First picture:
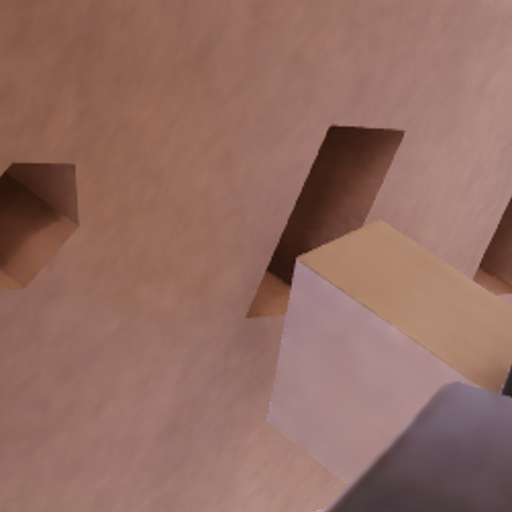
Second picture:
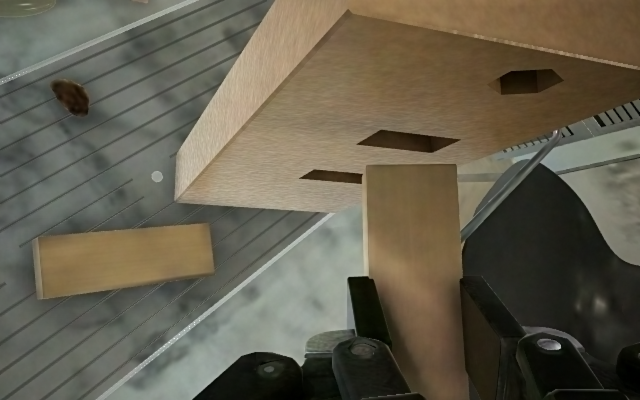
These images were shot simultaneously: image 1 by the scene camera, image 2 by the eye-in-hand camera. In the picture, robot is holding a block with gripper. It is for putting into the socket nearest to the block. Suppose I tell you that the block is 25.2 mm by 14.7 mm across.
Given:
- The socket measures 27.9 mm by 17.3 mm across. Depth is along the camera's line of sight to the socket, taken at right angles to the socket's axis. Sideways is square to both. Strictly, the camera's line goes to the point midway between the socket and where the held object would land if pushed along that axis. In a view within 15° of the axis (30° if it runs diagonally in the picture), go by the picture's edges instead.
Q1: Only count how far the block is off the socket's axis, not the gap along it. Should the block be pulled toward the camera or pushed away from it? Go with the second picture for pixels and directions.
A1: pushed
